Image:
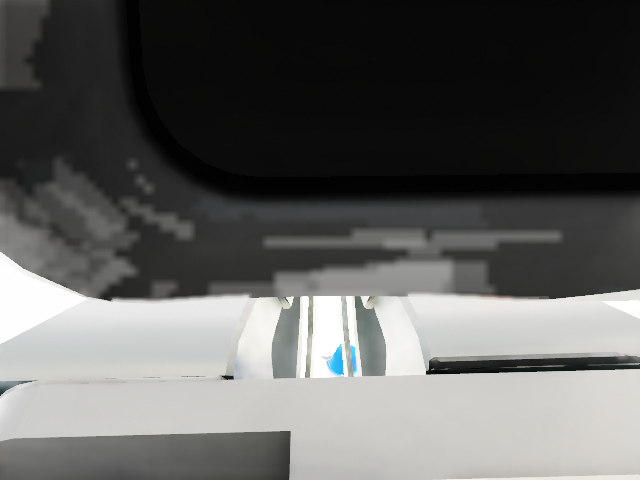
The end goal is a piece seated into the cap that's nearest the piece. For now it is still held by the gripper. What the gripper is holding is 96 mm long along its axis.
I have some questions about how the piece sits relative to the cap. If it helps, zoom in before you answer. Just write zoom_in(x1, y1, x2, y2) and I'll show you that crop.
zoom_in(260, 310, 370, 420)
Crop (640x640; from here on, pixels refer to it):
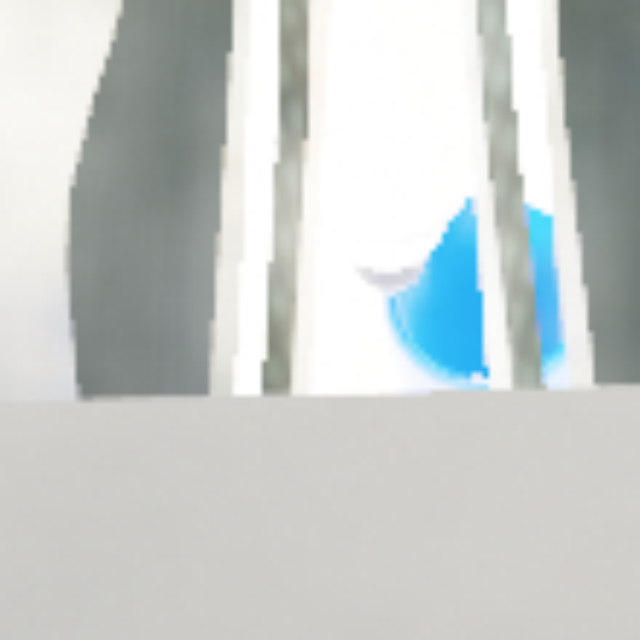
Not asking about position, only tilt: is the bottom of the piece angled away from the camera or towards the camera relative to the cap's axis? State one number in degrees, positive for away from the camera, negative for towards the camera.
-1
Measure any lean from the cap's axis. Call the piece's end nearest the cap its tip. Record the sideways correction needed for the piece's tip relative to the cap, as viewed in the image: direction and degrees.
Right, 3°
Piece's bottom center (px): (388, 279)
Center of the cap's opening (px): (488, 289)
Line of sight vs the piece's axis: 23 degrees
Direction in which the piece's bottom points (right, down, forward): [0.02, 0.55, 0.84]
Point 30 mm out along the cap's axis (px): (458, 25)
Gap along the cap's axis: 2.0 mm
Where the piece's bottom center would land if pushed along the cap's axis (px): (391, 294)
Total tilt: 3 degrees
